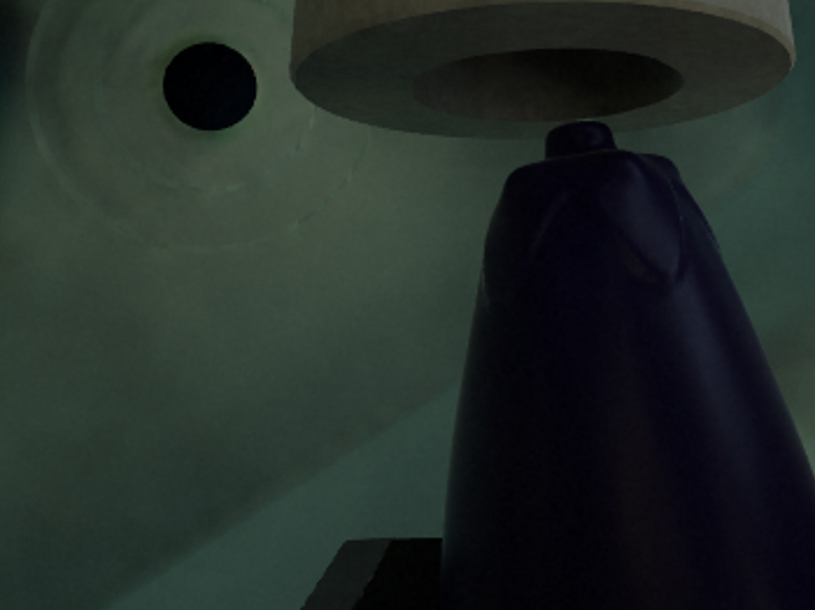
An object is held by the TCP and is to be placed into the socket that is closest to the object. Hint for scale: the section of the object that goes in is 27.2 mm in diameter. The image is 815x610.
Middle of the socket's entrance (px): (548, 91)
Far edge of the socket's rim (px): (551, 121)
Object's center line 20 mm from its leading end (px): (604, 320)
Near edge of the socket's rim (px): (543, 48)
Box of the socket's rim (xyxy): [411, 48, 683, 121]
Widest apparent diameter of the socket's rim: 273 px
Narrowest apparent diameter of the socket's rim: 73 px
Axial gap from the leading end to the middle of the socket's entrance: 3.8 mm
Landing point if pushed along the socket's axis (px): (574, 88)
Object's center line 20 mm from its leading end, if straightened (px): (585, 322)
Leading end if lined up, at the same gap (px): (549, 125)
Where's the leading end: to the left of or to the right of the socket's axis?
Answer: Right
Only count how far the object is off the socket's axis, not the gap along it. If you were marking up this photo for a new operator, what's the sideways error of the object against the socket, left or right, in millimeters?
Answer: Right, 2.9 mm
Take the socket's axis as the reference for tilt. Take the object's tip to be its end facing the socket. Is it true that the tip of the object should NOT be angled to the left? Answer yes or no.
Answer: yes
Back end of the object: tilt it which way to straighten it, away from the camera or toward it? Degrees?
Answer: Toward the camera, 2°
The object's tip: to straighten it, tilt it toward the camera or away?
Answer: Away, by 2°.
